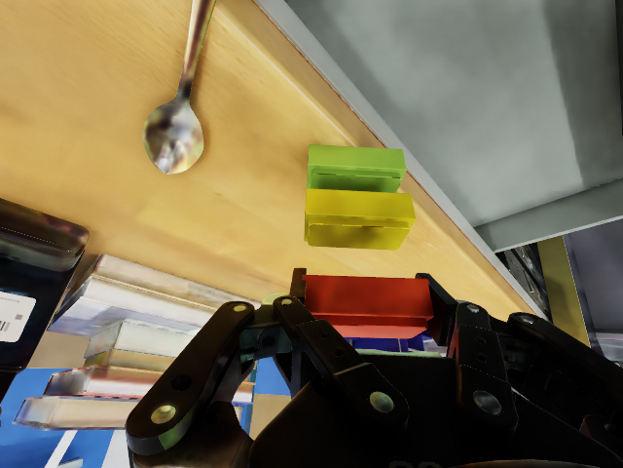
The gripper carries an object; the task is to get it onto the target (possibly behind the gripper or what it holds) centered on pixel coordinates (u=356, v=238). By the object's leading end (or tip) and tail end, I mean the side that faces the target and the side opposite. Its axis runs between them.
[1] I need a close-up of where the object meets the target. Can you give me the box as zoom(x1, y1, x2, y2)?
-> zoom(270, 190, 450, 370)
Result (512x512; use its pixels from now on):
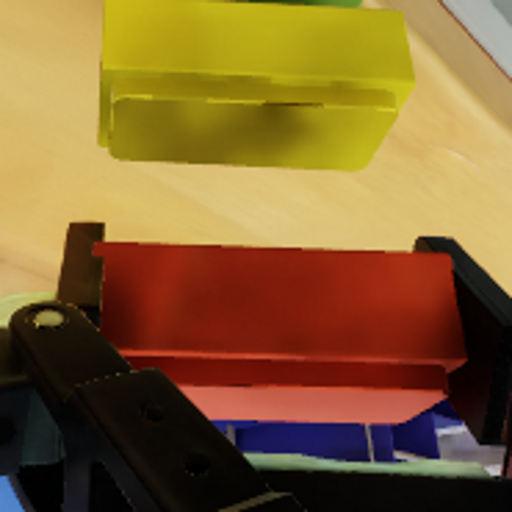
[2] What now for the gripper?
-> It's lined up and straight, so guide it straight on.
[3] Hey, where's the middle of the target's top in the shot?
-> [246, 137]
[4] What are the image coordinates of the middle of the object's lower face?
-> [256, 277]
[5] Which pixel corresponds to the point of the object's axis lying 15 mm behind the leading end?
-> [262, 355]
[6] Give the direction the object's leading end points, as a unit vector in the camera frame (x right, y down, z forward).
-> [0.02, -0.86, 0.51]
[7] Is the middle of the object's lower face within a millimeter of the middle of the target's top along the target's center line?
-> No
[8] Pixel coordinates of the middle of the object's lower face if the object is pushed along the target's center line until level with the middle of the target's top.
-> [248, 136]
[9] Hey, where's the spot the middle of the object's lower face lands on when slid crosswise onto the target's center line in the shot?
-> [254, 277]
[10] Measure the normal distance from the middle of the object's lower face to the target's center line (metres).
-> 0.0003
